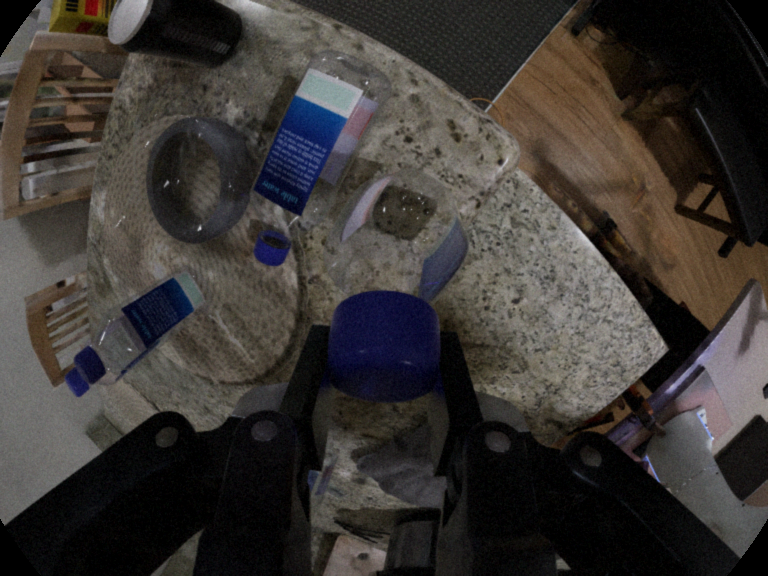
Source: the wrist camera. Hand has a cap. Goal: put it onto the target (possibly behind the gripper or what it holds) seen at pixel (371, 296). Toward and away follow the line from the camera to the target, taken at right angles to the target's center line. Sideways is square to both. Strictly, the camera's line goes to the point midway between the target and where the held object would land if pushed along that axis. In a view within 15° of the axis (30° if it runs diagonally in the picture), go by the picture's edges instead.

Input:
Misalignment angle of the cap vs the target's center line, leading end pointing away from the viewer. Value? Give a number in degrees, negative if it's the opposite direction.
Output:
-21
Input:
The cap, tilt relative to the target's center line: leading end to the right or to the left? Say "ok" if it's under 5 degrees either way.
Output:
left
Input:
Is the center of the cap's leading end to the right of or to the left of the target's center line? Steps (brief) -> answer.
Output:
Leading end at [385, 324], target at [371, 296]
Gap along the axis ≈ 11.5 mm
Pushed straight on, it lands at [391, 306]
Its miss has a component of 22.2 px to the right
Scale that way ≈ 3.09 px/mm
Offset = 22.2 / 3.09 = 7.2 mm
Final answer: right
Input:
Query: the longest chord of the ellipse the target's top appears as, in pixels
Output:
79 px
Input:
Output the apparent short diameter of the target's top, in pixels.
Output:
69 px
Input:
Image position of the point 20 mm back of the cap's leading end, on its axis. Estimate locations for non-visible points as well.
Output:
[382, 387]
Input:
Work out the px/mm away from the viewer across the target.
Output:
2.7
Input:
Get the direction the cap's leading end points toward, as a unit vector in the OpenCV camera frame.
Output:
[0.05, -0.75, 0.66]
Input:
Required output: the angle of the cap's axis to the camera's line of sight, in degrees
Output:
56 degrees
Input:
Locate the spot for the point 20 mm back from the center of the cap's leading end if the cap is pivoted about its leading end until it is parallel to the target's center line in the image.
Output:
[371, 366]
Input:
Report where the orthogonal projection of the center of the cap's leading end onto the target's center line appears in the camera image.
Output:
[363, 313]
